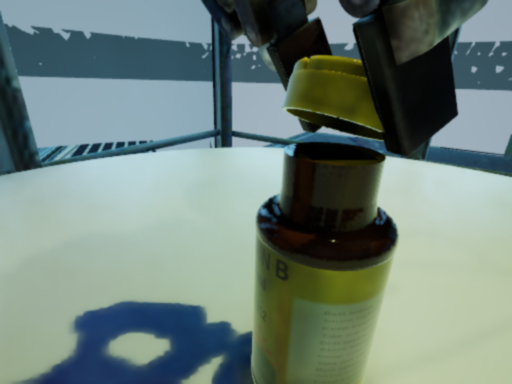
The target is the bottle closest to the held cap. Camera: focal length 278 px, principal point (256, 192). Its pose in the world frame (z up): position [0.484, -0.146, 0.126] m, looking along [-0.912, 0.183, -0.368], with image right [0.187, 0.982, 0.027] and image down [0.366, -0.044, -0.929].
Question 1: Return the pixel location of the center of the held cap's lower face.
(336, 125)

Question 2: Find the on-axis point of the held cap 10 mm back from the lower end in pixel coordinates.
(347, 95)

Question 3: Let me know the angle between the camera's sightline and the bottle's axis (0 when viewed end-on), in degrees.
78

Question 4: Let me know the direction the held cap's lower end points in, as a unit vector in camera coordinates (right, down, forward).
[-0.29, 0.94, 0.19]

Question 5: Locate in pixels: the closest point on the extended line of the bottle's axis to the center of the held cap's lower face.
(335, 128)

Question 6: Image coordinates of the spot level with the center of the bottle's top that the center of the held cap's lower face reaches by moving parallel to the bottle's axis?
(334, 147)

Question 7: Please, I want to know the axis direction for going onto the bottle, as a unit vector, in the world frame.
[0.00, 0.00, -1.00]

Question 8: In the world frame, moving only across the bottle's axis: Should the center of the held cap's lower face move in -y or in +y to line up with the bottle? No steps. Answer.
-y

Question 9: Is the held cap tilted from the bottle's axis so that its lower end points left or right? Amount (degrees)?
12 deg left

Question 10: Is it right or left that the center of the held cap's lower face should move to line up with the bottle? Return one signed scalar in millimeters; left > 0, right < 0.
0.2

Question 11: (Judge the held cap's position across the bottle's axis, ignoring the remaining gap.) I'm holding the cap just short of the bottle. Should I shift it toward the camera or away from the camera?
I should shift it toward the camera.

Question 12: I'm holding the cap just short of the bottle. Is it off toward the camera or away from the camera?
It's off away from the camera.

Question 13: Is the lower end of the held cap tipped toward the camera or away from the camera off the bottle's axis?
toward
